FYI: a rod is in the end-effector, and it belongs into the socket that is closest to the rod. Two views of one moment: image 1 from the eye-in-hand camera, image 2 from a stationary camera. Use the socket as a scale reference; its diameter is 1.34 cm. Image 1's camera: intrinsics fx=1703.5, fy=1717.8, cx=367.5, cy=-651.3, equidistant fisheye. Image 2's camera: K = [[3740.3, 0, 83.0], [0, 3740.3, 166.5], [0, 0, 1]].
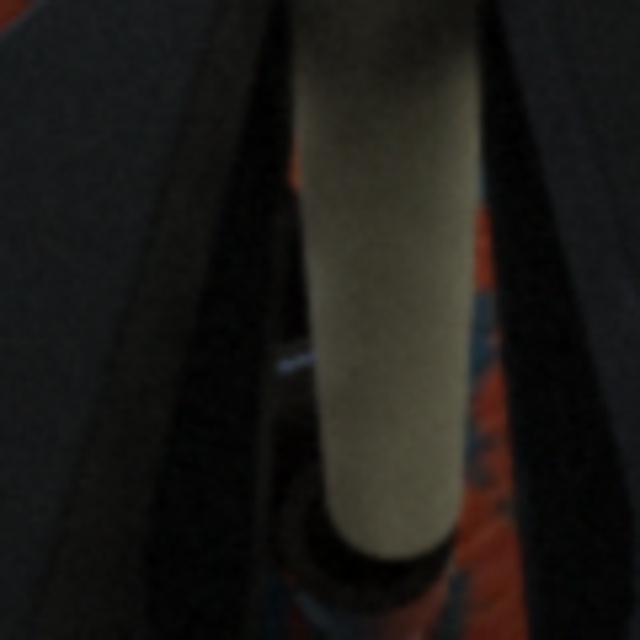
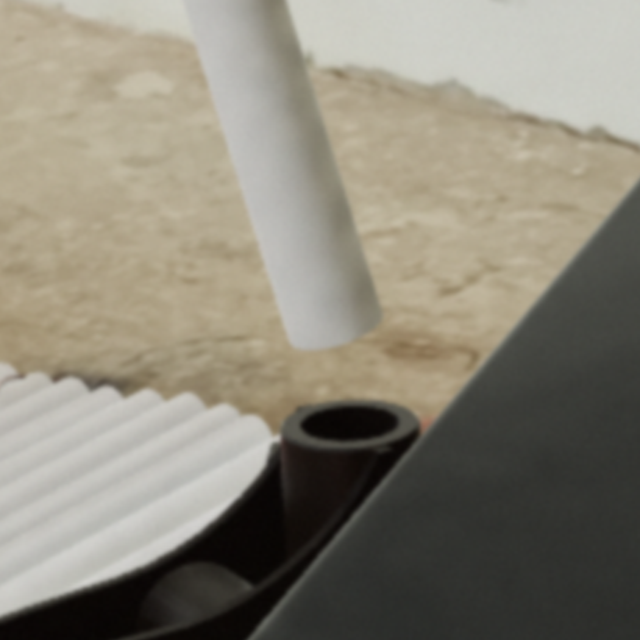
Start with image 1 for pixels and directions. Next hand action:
Tilt the rod's top 13° down in the image, pivoting on its lower end. Move the rod 3 mm left and 1 mm down in the image. Then push it straight in.
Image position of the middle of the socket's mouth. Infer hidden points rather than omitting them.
[366, 529]
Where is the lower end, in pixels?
[394, 500]
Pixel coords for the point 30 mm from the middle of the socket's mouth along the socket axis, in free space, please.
[358, 471]
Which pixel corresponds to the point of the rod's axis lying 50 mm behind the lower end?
[389, 244]
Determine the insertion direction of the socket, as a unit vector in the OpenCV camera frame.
[0.02, 0.77, 0.64]
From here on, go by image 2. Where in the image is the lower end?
[336, 327]
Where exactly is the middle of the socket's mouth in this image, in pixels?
[350, 424]
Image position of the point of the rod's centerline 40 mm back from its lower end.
[253, 60]
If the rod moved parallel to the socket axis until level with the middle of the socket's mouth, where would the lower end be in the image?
[341, 416]
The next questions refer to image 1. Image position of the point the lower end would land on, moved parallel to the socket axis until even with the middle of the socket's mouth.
[395, 524]
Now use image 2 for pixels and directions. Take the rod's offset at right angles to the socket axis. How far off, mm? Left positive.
1 mm
